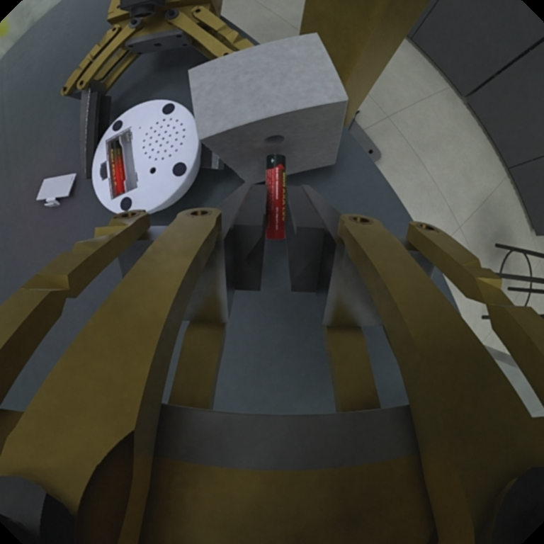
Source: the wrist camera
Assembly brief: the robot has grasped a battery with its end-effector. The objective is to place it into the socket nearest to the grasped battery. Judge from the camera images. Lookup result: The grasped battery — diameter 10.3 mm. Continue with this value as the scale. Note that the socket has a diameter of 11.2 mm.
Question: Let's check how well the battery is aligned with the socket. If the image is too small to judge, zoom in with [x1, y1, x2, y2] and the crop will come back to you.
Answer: [220, 100, 340, 220]
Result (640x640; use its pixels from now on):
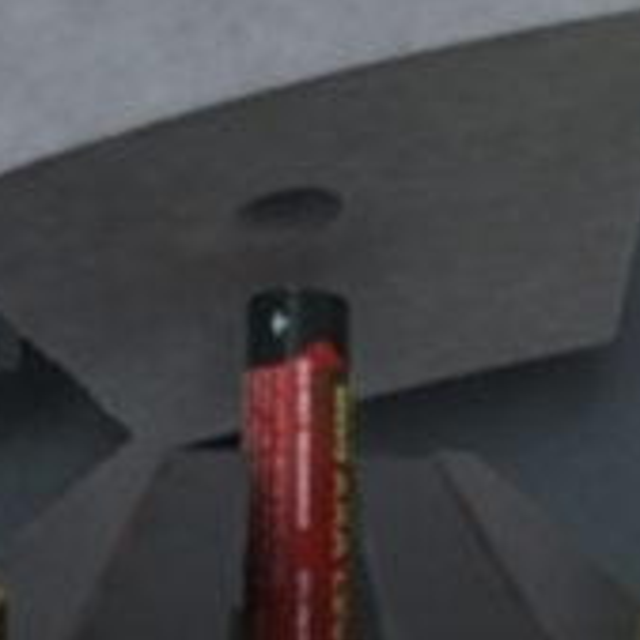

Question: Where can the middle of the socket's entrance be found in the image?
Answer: [284, 216]

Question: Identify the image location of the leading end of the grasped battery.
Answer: [297, 289]

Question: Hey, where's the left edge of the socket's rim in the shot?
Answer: [225, 231]

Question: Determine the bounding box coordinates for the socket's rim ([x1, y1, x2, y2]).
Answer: [225, 187, 343, 244]

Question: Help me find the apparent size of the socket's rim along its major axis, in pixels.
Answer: 122 px

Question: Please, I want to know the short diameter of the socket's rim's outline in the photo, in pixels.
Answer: 51 px

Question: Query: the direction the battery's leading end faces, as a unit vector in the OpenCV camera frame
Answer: [0.01, -0.97, -0.23]

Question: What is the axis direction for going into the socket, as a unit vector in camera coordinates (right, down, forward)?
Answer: [-0.22, -0.97, -0.05]

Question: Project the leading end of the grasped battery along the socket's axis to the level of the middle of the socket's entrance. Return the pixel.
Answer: [287, 251]

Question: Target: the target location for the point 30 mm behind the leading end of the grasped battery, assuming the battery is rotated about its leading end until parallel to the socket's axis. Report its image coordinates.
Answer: [370, 578]

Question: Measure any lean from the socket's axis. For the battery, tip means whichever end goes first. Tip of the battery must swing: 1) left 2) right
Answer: 1

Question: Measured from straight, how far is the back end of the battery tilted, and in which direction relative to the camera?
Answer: 9.1°, away from the camera

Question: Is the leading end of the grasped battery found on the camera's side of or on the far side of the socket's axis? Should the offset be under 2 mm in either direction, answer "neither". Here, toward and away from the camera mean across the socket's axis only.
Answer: far side
